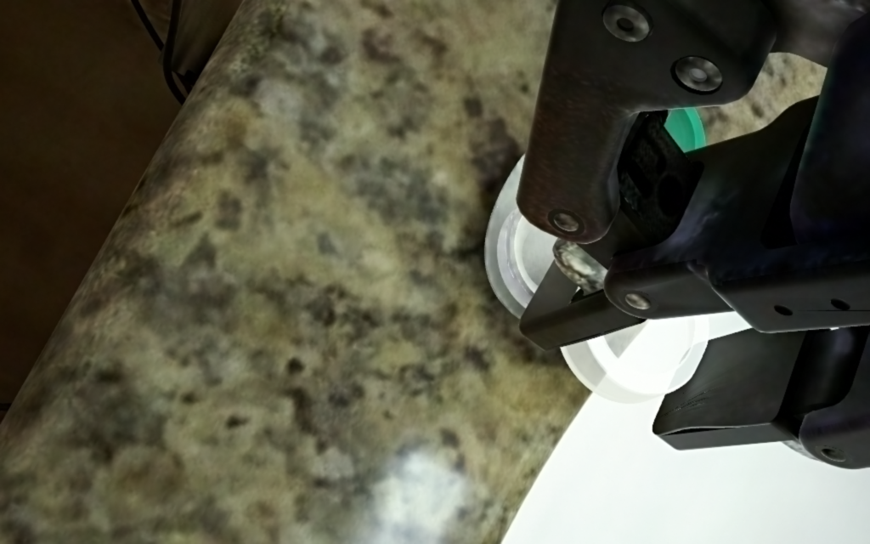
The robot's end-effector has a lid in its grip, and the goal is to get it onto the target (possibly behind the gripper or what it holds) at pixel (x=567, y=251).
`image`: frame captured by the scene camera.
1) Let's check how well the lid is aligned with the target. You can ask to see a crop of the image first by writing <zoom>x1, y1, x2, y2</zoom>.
<zoom>350, 24, 870, 544</zoom>
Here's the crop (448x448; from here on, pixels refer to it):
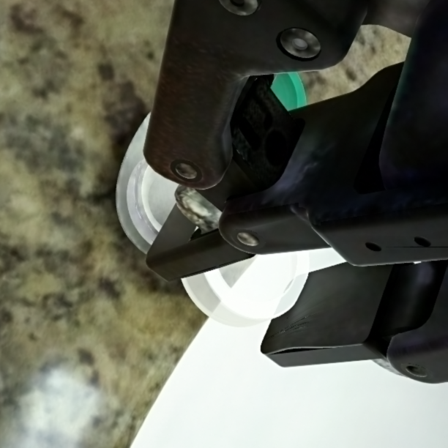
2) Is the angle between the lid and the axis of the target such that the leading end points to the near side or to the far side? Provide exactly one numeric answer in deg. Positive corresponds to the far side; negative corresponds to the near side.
-1
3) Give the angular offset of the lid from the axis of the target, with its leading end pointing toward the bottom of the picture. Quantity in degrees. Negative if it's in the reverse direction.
0
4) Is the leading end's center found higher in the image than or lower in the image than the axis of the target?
lower
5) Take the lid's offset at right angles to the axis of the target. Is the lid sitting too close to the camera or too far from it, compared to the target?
Too far
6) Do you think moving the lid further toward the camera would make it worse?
No
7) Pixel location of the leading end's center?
(235, 259)
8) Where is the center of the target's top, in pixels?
(187, 196)
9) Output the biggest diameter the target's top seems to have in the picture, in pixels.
110
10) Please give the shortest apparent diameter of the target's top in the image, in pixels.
94
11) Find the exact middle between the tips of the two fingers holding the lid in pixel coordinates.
(227, 282)
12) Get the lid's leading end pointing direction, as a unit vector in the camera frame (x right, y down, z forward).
[-0.40, 0.20, 0.90]
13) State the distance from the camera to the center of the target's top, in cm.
23.2 cm
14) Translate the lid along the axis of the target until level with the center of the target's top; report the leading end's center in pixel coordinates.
(218, 264)
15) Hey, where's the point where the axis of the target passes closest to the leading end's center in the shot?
(203, 189)
